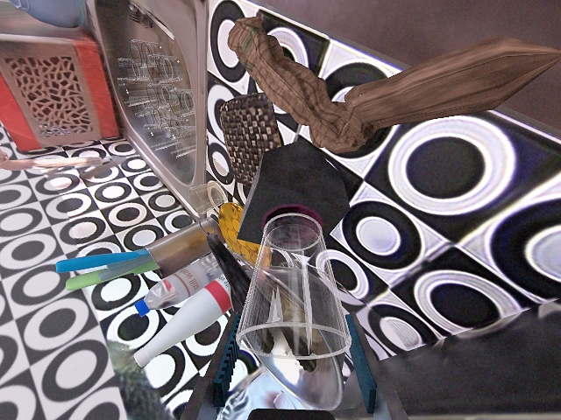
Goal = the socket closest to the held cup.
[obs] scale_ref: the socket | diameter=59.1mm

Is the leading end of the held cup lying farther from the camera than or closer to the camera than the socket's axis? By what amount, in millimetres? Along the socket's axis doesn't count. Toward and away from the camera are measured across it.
26.8 mm closer

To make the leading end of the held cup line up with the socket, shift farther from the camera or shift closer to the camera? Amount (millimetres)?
26.8 mm farther
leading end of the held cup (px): [292, 233]
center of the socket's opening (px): [292, 226]
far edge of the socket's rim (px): [292, 243]
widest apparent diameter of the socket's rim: 55 px
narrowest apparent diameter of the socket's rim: 36 px
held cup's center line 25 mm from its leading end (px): [292, 256]
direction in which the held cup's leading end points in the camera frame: [0.04, -0.70, 0.71]
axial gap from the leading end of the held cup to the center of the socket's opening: 31.9 mm
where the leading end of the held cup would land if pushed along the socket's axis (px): [292, 208]
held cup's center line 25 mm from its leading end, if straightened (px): [292, 256]
